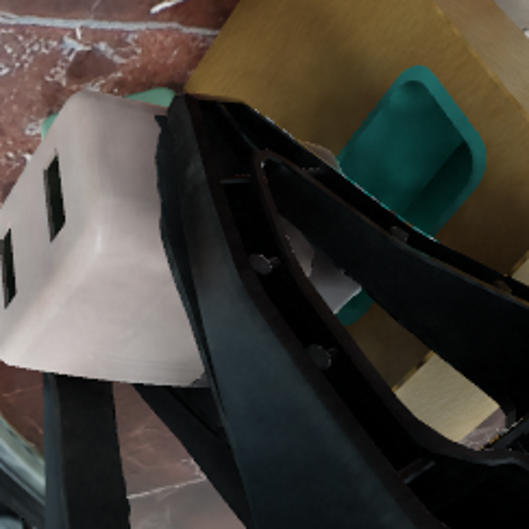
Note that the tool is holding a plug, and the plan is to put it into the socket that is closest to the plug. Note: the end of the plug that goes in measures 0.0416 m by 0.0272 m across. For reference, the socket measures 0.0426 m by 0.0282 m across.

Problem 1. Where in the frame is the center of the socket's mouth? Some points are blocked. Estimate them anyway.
(378, 196)
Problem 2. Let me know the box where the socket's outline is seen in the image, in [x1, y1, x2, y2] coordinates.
[294, 67, 484, 324]
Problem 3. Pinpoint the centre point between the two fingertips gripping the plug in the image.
(132, 206)
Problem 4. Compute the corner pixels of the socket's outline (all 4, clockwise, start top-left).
(412, 67), (484, 166), (343, 324), (294, 219)
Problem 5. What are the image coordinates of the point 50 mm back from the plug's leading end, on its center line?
(100, 245)
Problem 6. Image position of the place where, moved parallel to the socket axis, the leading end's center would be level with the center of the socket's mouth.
(378, 283)
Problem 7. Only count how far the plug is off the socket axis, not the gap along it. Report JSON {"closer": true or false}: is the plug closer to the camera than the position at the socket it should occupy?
{"closer": true}
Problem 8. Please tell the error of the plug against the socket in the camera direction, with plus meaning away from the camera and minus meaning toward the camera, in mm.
-4.3 mm
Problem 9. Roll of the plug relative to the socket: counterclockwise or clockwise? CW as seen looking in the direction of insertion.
clockwise
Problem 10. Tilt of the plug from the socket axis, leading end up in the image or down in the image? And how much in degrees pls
up, 1°
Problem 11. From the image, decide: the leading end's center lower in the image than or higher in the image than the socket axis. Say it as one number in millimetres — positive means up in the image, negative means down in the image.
-16.0
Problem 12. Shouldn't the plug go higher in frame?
Yes
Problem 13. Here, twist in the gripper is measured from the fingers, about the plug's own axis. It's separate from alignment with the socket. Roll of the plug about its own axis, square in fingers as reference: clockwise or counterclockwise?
clockwise
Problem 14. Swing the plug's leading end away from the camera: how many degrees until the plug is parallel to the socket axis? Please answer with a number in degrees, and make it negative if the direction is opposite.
-1
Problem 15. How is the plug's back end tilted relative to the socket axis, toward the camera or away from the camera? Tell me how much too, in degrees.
toward, 1°
